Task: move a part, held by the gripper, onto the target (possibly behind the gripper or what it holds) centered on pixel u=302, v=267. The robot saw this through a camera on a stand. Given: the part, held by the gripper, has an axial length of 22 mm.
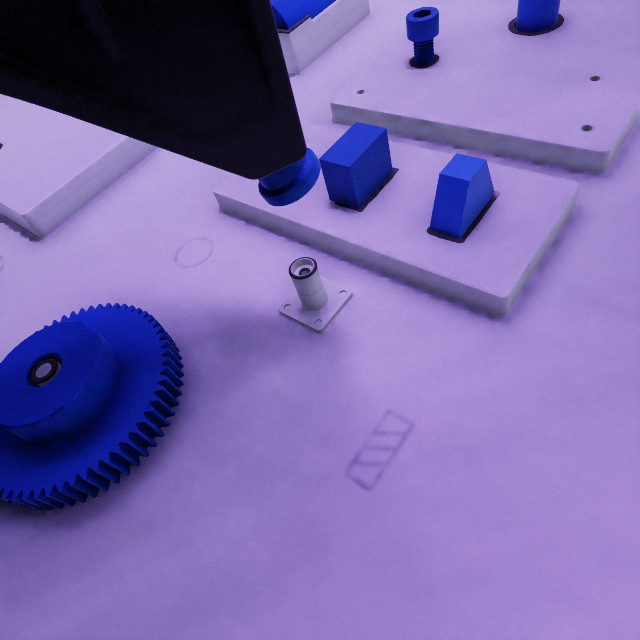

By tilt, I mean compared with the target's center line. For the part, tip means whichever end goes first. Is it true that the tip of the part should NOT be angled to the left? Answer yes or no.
no
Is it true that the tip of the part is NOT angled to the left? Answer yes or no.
yes
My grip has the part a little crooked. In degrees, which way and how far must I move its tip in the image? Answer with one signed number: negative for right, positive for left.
17.0°
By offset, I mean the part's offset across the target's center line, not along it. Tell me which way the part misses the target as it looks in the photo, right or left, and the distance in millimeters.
Right, 5 millimeters
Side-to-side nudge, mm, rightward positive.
-5 mm
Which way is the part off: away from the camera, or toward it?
toward
